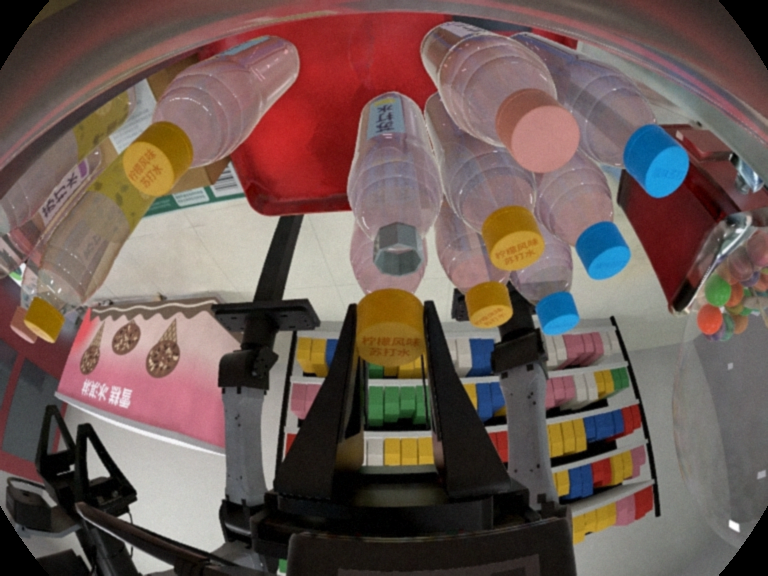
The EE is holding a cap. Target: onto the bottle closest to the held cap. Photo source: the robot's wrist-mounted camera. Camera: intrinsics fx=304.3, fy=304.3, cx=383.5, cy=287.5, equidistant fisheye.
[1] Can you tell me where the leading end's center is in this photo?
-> (390, 314)
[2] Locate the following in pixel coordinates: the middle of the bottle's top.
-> (398, 261)
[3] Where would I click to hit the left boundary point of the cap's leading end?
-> (355, 315)
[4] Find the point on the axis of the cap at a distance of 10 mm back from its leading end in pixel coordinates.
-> (390, 331)
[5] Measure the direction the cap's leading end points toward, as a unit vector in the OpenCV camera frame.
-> [0.00, -0.65, 0.76]
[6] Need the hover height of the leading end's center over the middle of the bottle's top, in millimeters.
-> 30
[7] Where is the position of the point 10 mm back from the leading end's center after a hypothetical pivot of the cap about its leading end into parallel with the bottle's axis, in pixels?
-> (390, 334)
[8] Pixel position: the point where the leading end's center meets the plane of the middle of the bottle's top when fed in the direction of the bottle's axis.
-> (389, 264)
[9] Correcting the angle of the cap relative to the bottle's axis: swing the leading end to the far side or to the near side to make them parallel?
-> near side
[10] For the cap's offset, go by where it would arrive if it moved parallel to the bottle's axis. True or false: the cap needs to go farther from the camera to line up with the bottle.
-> False
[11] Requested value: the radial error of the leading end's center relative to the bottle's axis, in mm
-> 5
